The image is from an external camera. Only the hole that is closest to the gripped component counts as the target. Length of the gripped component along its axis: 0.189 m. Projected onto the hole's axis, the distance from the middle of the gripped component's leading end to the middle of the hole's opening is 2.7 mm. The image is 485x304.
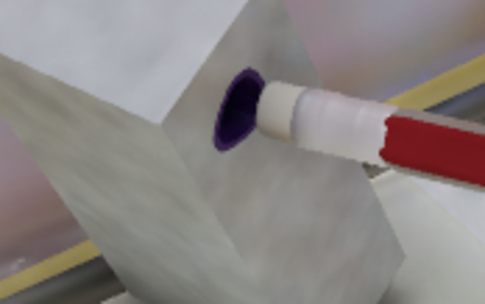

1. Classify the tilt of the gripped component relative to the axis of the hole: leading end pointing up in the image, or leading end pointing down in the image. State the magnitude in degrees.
down, 8.2 degrees
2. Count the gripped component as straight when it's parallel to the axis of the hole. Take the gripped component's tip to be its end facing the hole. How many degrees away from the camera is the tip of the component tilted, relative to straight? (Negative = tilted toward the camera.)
8.8°
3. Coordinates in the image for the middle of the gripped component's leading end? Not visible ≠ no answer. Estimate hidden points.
(269, 108)
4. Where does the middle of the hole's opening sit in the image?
(240, 110)
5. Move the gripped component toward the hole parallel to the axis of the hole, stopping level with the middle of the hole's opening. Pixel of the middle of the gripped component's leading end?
(251, 100)
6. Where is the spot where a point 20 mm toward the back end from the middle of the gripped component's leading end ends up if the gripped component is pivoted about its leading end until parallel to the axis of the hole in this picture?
(408, 168)
